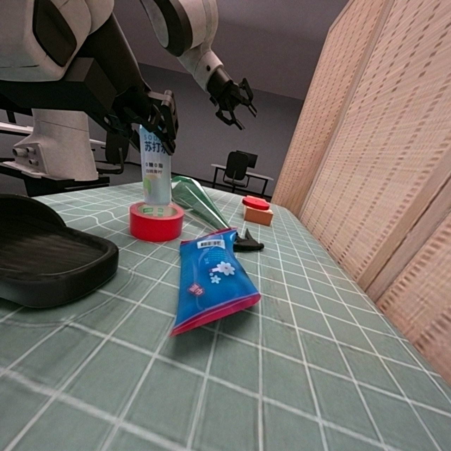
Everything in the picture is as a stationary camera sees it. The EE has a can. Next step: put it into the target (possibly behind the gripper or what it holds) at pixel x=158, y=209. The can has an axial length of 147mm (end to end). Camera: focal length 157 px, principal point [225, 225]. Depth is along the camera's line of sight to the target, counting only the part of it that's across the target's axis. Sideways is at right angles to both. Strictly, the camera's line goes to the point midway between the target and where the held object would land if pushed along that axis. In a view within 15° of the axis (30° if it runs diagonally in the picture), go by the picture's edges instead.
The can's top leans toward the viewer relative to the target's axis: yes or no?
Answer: No
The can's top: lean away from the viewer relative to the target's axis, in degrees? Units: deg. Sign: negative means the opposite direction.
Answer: 9.0
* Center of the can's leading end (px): [158, 204]
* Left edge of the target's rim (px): [137, 207]
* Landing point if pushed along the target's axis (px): [158, 207]
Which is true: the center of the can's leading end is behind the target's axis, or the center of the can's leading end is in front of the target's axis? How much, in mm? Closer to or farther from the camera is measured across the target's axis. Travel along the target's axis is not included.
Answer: Unclear from this view: somewhere between 7.0 mm behind and 32.0 mm behind. I'd look again from closer, or from another side.
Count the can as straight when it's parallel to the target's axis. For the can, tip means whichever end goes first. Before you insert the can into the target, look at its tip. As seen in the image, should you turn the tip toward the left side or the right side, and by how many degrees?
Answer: The left side, 5.3 degrees
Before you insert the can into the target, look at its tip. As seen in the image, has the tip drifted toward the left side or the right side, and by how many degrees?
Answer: The right side, 5.3 degrees
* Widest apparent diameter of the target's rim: 40 px
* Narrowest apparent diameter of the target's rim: 13 px
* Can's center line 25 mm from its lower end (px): [157, 192]
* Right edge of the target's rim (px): [177, 211]
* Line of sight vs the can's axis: 80.6°
